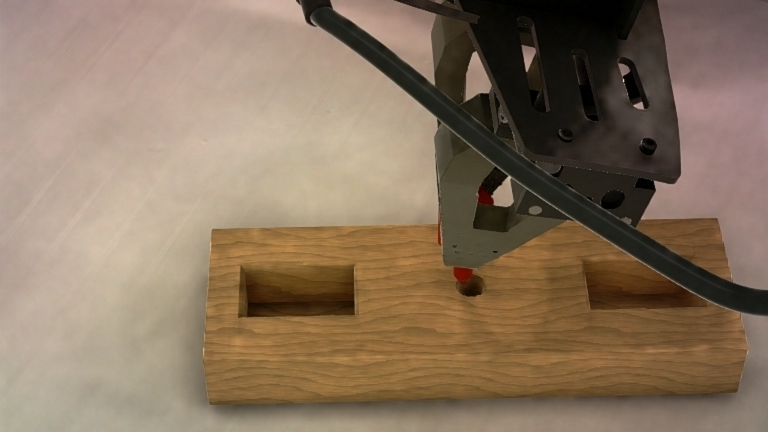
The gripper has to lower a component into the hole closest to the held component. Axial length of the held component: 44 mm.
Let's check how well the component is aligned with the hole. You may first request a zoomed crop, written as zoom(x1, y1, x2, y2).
zoom(420, 250, 520, 350)
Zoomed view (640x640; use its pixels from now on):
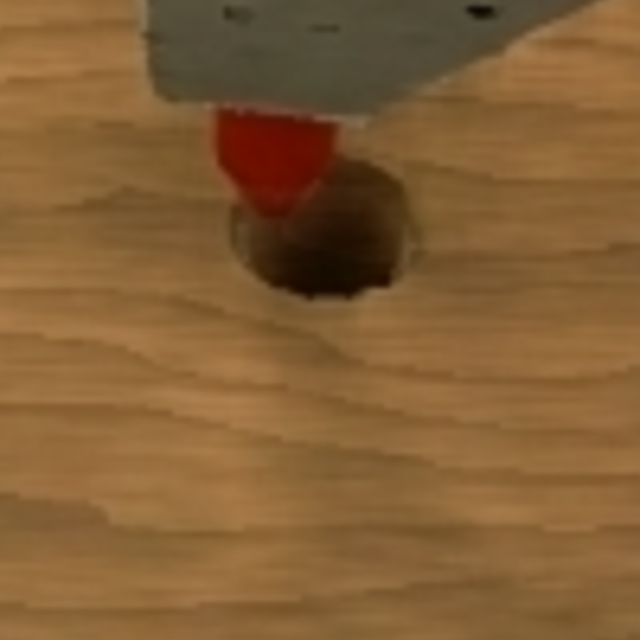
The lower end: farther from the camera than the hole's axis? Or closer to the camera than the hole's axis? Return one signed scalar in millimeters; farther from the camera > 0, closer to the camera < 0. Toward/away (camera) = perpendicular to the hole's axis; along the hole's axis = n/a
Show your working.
Lower end at [272, 199], hole at [325, 226]
Gap along the axis ≈ 2.4 mm
Pushed straight in, it lands at [270, 227]
Its miss has a component of 3.4 px closer to the camera
Scale that way ≈ 13.27 px/mm
Offset = 3.4 / 13.27 = 0.3 mm
Answer: -0.3
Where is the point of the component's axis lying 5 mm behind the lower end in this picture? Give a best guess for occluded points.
[274, 143]
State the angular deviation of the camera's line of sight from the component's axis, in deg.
39 degrees
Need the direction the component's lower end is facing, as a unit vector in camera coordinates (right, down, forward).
[0.01, 0.65, 0.76]
